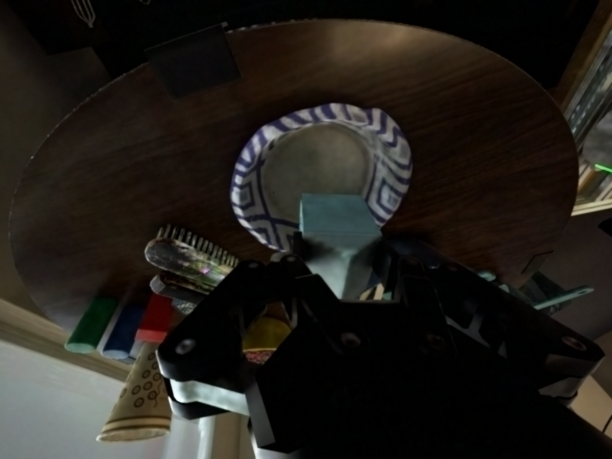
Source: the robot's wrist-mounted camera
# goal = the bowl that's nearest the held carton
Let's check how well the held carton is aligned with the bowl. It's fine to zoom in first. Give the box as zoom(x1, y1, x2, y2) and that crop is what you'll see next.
zoom(190, 30, 460, 300)
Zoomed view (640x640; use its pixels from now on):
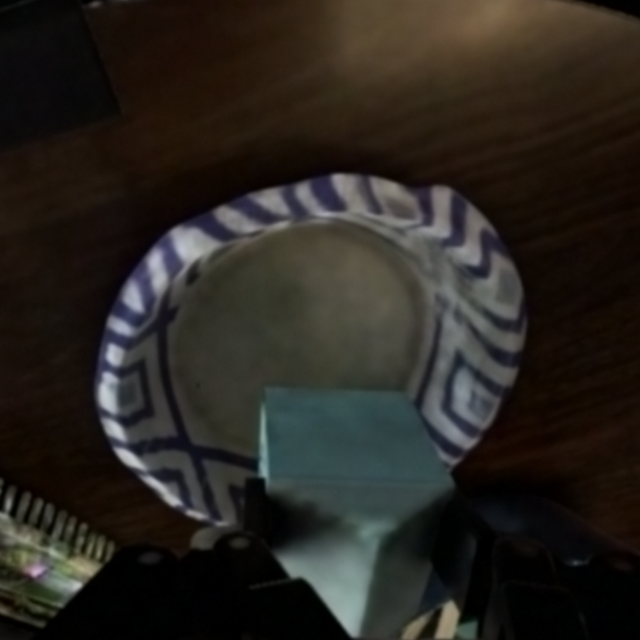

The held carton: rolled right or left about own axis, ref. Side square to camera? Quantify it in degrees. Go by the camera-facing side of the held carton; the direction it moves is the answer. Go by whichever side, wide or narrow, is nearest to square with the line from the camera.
15 degrees right

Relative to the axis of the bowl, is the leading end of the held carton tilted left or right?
right

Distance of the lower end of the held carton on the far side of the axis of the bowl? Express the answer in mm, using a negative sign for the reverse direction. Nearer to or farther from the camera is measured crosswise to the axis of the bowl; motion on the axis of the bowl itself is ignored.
18.5

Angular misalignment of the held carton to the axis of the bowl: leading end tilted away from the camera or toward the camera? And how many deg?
8 degrees away

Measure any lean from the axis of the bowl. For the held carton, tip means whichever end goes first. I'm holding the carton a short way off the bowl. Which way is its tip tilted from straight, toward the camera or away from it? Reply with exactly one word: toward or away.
away

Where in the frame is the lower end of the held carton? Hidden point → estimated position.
(327, 449)

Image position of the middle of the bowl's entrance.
(316, 400)

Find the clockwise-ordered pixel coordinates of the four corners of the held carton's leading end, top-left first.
(261, 386), (406, 388), (383, 503), (258, 502)

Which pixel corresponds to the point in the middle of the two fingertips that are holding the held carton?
(344, 507)

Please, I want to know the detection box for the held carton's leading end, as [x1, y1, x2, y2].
[258, 386, 406, 503]

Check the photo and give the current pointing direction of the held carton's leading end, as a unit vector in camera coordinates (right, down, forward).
[-0.04, -0.59, 0.80]

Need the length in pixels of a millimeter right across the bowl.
2.8

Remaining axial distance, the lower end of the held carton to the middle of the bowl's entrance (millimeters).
6.1 mm

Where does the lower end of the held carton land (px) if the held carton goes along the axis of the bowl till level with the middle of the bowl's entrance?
(324, 438)
